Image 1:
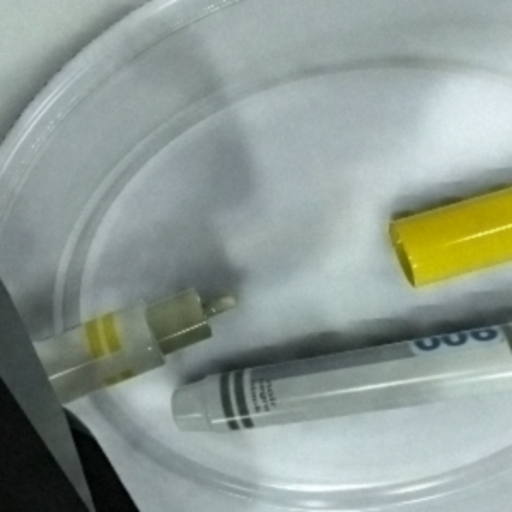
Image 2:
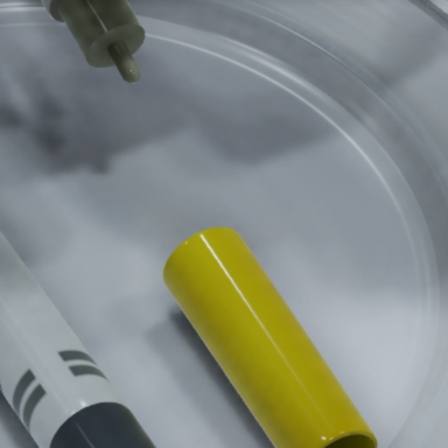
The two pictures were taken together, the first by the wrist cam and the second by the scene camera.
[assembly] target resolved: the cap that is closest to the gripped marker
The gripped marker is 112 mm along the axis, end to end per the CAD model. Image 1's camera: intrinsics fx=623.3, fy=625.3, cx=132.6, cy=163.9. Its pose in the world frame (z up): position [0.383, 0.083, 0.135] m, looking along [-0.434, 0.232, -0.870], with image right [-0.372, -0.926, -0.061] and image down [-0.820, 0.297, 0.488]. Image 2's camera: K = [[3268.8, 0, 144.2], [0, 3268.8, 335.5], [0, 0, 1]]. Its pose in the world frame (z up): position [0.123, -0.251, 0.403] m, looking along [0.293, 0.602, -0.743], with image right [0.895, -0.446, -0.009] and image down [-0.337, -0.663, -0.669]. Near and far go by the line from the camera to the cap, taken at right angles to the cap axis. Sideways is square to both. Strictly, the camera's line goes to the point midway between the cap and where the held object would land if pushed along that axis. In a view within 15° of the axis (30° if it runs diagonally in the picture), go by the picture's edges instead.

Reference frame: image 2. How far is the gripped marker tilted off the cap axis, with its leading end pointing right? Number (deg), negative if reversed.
-4
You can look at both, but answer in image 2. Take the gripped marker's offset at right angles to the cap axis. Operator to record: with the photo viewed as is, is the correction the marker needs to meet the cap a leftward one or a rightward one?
Leftward
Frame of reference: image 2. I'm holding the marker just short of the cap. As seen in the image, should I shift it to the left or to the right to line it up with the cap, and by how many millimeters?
To the left, 7.4 mm
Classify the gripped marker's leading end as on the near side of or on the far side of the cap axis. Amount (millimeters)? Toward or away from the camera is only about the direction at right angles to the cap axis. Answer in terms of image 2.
near side, 2.8 mm
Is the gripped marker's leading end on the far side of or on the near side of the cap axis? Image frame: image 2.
near side
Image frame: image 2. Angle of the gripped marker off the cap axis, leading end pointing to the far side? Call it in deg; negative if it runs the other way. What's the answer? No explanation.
+8
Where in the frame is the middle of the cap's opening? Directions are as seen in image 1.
[401, 254]
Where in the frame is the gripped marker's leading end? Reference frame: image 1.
[237, 298]
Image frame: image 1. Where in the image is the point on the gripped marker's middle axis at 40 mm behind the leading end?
[65, 366]
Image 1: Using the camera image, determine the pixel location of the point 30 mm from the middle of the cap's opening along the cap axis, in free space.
[265, 293]
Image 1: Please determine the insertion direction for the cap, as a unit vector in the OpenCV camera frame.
[0.93, -0.32, -0.20]
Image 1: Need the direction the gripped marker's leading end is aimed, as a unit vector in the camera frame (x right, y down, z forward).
[0.92, -0.38, -0.05]
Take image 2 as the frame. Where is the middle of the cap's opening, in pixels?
[202, 260]
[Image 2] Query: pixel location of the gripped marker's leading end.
[135, 81]
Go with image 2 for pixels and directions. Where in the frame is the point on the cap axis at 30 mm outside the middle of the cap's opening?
[119, 136]
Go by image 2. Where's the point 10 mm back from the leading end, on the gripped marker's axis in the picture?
[110, 36]
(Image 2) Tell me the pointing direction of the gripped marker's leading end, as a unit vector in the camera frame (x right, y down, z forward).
[0.43, 0.79, -0.45]
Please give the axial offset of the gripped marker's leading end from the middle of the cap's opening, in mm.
35.4 mm
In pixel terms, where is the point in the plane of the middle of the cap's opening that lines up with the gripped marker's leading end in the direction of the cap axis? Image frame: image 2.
[235, 225]
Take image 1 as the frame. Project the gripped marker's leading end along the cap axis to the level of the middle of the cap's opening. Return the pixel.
[406, 249]
